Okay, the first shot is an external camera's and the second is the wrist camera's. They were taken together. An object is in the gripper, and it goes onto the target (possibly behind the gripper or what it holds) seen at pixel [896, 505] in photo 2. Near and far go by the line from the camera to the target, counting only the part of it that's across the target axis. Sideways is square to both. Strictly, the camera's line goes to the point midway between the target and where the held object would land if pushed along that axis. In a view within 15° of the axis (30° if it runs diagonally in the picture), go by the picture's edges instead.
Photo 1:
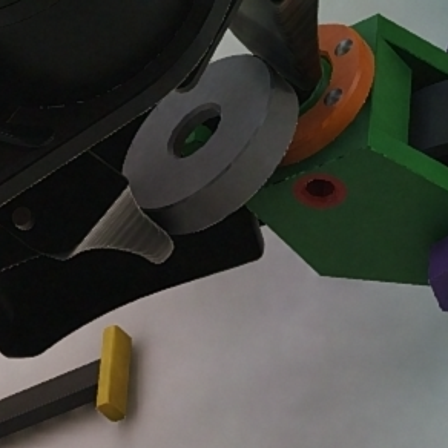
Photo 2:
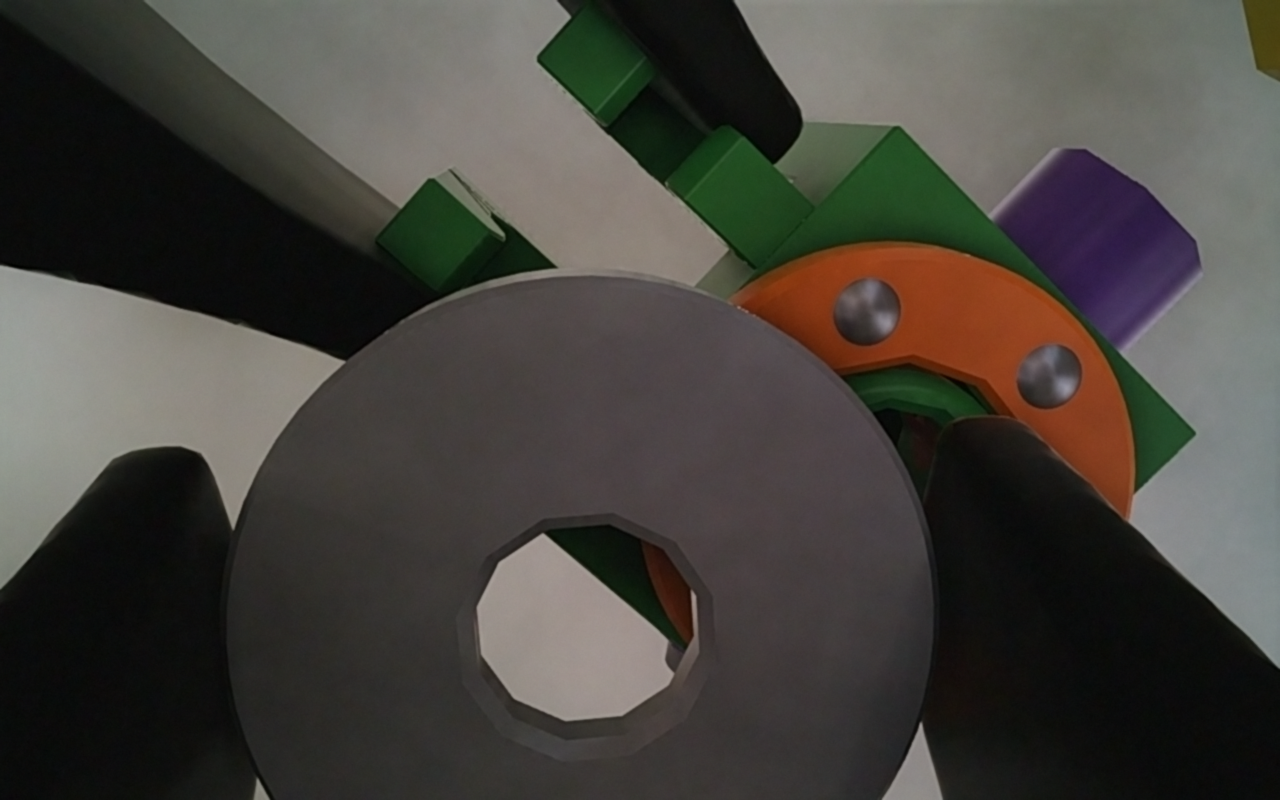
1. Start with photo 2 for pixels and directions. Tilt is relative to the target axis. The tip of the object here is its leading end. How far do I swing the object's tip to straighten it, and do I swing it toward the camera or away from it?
4°, toward the camera
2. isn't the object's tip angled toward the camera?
no
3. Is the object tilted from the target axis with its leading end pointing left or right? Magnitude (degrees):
Left, 2 degrees
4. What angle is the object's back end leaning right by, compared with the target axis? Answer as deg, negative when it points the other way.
2
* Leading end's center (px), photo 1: (221, 156)
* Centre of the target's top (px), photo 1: (290, 84)
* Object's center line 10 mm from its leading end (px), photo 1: (195, 131)
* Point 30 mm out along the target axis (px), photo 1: (217, 9)
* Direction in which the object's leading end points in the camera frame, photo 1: [0.69, 0.56, 0.47]
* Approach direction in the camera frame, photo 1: [0.66, 0.53, 0.53]
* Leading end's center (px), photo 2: (583, 587)
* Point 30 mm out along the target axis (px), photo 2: (1059, 687)
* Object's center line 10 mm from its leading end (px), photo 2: (587, 636)
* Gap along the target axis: 4.4 mm
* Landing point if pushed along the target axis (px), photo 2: (582, 565)
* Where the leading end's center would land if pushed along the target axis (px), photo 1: (232, 166)
